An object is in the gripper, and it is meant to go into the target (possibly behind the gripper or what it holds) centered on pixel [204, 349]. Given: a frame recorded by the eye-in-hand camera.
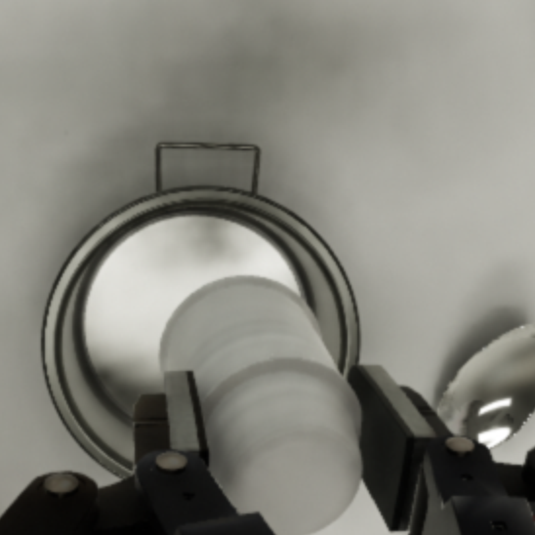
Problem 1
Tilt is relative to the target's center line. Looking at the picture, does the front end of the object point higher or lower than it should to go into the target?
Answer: higher
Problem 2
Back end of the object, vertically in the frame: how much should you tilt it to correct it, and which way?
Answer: 10°, up
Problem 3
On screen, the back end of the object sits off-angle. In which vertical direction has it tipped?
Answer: Down
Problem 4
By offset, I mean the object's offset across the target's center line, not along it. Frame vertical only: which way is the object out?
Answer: Toward the top
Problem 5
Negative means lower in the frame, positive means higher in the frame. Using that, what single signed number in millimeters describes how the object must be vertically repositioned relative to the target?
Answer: -3.5 mm
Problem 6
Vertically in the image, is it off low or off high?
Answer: High
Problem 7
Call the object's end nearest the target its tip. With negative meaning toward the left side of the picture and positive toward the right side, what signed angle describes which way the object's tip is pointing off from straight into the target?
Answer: -3°
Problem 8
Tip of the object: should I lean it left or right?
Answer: Right.
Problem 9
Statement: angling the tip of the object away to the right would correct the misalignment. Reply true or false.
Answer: true
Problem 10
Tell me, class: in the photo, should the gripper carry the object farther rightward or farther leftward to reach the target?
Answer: It should carry it farther leftward.
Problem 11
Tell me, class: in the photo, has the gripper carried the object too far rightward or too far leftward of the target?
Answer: It has carried it too far rightward.
